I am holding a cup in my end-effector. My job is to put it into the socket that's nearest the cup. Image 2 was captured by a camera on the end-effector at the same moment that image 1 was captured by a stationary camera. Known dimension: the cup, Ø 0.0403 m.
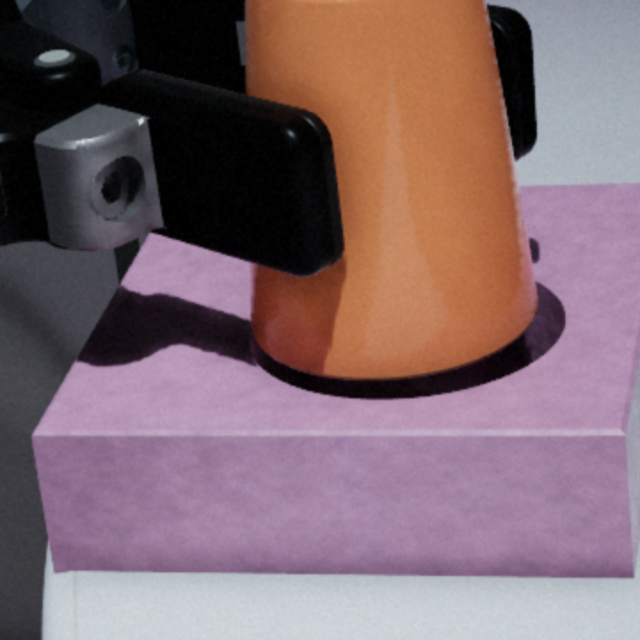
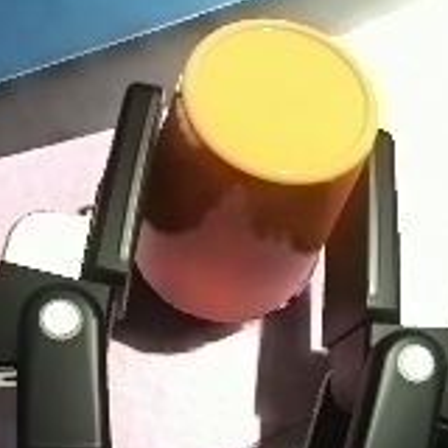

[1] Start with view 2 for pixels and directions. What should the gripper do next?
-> Shift the cup 2.4 mm to the far side. Then push it straight in.
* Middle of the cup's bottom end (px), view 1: [394, 314]
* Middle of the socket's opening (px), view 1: [406, 327]
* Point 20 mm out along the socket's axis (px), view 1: [394, 195]
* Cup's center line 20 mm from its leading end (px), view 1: [381, 184]
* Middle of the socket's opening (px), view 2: [224, 227]
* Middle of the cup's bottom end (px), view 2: [223, 234]
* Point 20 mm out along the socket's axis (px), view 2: [240, 187]
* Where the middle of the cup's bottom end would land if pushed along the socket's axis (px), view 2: [222, 236]
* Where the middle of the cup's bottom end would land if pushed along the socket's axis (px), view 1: [394, 322]
